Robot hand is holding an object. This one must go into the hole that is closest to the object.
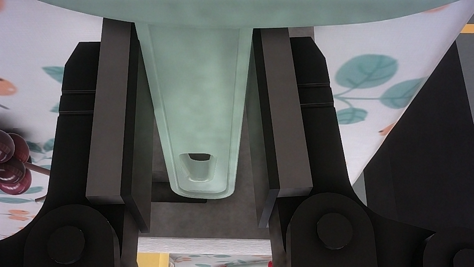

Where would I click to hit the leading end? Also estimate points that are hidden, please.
[203, 187]
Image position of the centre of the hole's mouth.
[173, 186]
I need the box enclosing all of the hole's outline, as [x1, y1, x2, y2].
[137, 170, 208, 203]
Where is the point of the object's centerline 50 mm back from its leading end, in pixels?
[204, 94]
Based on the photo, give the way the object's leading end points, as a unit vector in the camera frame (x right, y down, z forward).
[-0.07, 0.50, 0.86]
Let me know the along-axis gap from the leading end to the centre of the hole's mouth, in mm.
0 mm
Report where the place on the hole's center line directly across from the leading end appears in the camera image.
[173, 186]
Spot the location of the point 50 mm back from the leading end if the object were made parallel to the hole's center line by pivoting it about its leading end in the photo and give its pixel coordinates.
[204, 118]
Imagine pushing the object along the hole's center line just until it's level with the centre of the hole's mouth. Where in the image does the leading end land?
[203, 187]
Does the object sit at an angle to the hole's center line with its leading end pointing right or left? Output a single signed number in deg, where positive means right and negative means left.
-1
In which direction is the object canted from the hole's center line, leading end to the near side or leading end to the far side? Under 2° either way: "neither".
near side
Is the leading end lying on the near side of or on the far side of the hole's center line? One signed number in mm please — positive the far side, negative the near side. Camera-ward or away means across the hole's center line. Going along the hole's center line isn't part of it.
-1
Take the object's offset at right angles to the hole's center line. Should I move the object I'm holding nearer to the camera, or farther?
I should move it farther.
